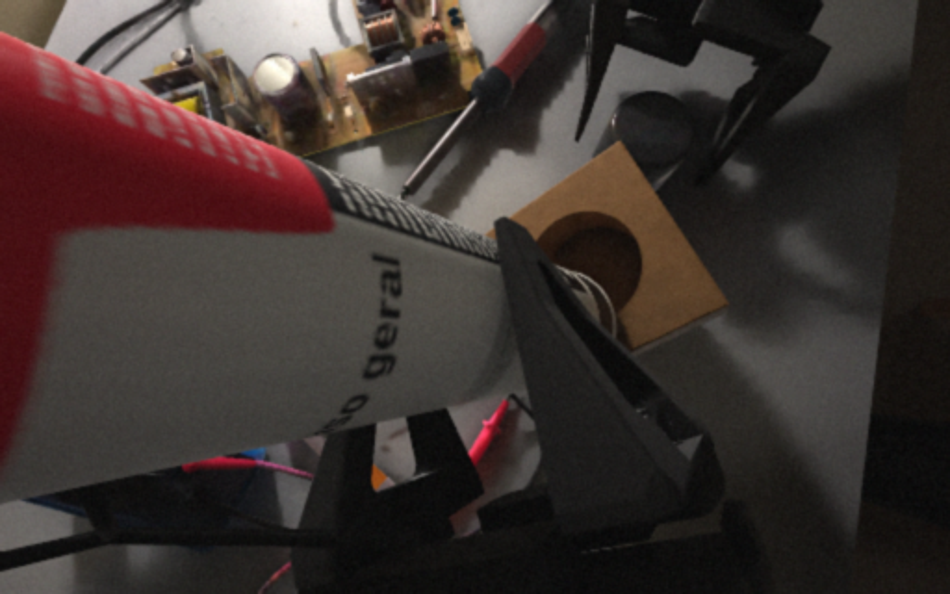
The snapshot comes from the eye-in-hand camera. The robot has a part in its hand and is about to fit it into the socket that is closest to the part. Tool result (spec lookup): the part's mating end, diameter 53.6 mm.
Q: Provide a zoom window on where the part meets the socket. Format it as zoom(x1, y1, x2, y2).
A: zoom(170, 14, 750, 594)
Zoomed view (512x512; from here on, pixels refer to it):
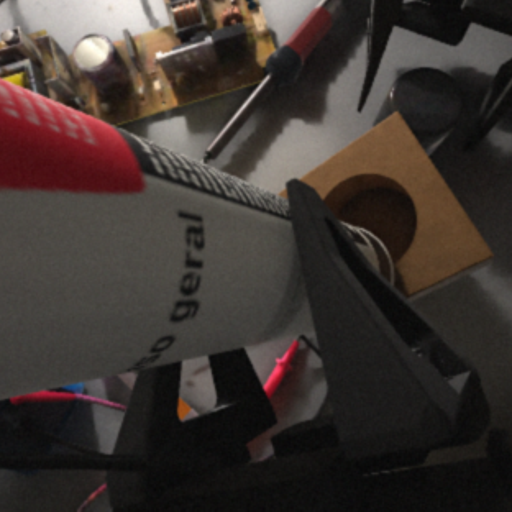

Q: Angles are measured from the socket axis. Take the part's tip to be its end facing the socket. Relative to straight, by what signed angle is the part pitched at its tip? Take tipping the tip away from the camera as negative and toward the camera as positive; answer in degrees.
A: +3°

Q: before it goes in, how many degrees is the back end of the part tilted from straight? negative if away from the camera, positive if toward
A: -3°

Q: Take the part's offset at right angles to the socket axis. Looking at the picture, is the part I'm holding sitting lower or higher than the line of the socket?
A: lower

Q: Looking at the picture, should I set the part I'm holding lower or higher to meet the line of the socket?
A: higher

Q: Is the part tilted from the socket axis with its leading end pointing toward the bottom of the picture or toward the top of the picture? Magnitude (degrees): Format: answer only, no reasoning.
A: 1° up
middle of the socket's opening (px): (363, 223)
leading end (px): (344, 275)
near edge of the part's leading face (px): (391, 293)
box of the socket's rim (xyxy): [316, 173, 416, 273]
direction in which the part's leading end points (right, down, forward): [0.53, 0.09, 0.84]
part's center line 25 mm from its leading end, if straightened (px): (328, 273)
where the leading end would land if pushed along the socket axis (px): (346, 275)
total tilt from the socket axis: 3°
